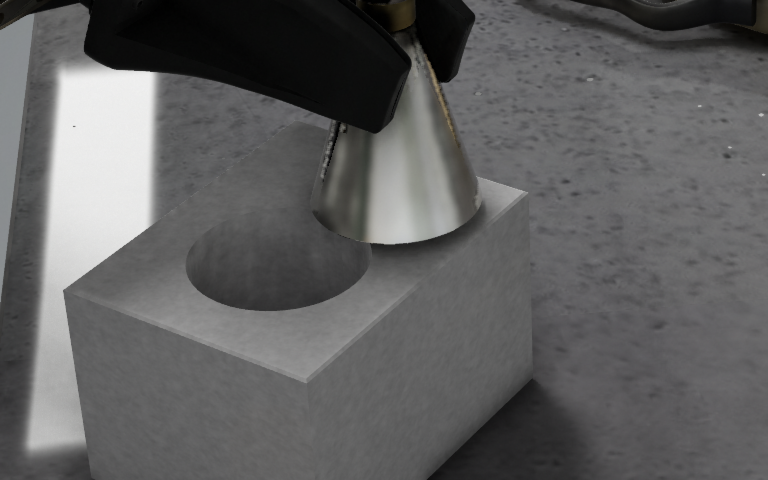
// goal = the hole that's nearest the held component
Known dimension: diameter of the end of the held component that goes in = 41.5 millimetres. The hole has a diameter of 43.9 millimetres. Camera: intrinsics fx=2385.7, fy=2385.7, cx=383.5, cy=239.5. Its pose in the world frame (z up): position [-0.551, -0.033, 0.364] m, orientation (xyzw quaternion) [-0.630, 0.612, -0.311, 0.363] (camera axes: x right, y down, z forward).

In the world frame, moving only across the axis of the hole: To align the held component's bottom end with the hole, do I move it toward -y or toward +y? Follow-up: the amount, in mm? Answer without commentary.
26.7 mm +y

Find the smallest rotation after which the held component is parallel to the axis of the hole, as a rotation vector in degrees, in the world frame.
[0, -1, 0]

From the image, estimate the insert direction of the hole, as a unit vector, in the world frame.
[0.00, 0.00, -1.00]

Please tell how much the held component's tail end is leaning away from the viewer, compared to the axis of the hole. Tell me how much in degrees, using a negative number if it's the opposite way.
1

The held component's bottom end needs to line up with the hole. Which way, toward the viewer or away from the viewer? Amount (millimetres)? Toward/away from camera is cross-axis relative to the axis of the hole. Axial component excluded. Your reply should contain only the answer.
18.0 mm toward

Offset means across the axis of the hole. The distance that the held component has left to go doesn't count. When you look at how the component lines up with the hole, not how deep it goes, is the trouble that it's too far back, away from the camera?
Yes
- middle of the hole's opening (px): (278,257)
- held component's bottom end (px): (396,199)
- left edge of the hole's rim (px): (185,264)
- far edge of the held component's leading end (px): (391,156)
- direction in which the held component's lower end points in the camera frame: [0.05, 0.85, 0.53]
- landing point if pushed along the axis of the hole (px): (396,208)
